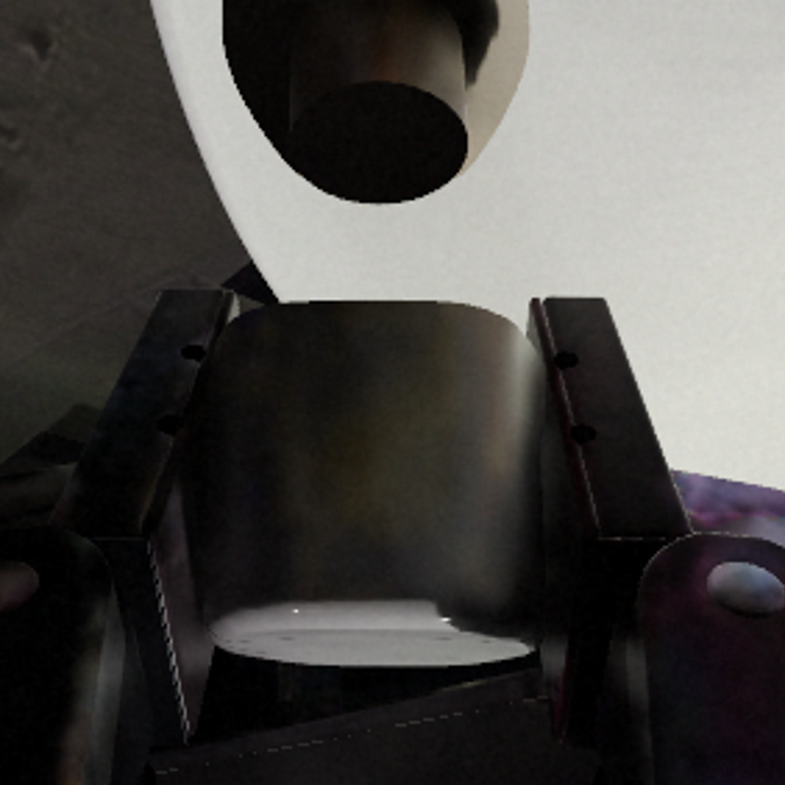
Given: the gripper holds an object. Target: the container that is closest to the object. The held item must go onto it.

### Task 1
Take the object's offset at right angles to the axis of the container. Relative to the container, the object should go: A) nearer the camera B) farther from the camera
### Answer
A

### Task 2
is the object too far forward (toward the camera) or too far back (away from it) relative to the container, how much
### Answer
too far back, 5.0 mm

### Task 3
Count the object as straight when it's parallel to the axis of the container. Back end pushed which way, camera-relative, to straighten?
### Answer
Toward the camera.

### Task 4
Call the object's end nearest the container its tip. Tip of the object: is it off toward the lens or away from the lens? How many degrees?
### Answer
Toward the lens, 7°

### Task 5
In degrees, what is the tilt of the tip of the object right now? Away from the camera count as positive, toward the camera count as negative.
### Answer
-7°
